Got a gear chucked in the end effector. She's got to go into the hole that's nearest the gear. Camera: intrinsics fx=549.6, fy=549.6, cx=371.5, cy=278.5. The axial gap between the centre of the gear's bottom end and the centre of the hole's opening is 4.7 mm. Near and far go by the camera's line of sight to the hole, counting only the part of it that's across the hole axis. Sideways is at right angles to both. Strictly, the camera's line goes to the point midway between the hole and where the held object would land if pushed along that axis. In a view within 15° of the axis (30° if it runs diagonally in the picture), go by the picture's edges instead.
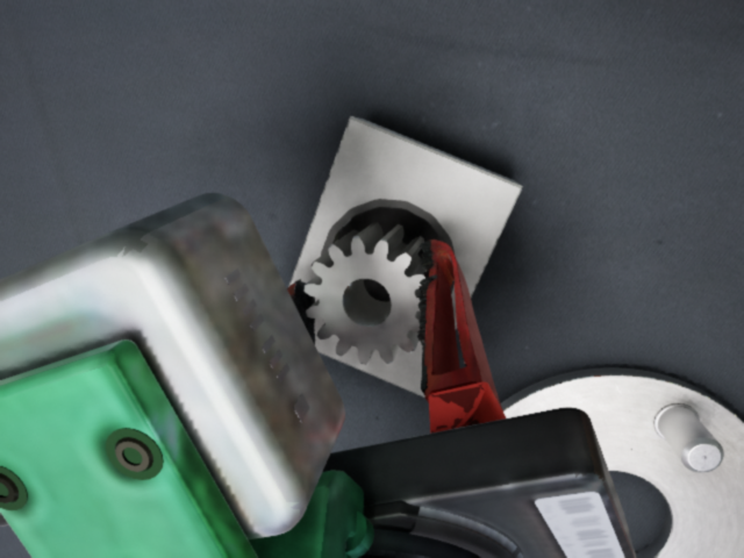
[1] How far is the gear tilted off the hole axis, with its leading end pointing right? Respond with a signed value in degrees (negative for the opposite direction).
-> 5
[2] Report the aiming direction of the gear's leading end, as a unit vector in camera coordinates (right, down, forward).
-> [0.24, -0.27, 0.93]
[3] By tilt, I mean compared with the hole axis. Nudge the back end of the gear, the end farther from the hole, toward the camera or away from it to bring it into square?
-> Toward the camera
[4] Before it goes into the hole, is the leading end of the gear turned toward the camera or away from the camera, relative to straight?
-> toward
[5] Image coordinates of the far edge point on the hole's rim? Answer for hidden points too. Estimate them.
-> (362, 319)
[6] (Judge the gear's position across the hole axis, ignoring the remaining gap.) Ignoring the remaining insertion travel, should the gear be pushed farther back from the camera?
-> No.
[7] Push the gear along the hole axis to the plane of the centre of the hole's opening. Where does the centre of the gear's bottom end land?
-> (385, 277)
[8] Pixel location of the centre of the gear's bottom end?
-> (384, 281)
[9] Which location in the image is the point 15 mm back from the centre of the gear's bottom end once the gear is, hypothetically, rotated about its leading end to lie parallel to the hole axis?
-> (379, 292)
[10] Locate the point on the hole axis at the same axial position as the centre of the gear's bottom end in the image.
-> (385, 270)
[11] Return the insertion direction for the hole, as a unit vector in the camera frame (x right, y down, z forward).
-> [0.14, -0.24, 0.96]
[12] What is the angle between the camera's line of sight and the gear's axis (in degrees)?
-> 20
